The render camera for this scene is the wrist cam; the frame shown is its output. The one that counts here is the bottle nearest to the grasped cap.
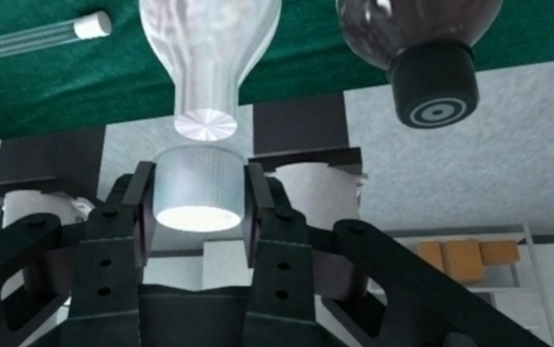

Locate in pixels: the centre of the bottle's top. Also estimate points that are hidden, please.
(205, 126)
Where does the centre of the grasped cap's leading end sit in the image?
(200, 162)
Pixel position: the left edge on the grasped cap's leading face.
(152, 160)
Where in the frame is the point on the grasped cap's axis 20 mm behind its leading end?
(198, 214)
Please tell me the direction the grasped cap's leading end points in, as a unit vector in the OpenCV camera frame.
[0.02, -0.92, 0.38]
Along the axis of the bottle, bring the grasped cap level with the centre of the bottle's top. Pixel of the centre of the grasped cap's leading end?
(202, 109)
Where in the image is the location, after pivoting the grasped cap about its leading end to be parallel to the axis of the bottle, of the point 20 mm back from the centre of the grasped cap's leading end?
(198, 214)
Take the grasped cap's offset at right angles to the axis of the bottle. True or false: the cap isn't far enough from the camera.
True
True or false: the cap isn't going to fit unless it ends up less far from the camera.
False
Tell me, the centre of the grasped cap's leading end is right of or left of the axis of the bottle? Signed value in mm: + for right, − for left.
-1.6
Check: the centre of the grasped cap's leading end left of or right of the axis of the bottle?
left
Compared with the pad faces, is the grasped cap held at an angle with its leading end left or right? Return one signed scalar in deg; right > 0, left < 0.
0
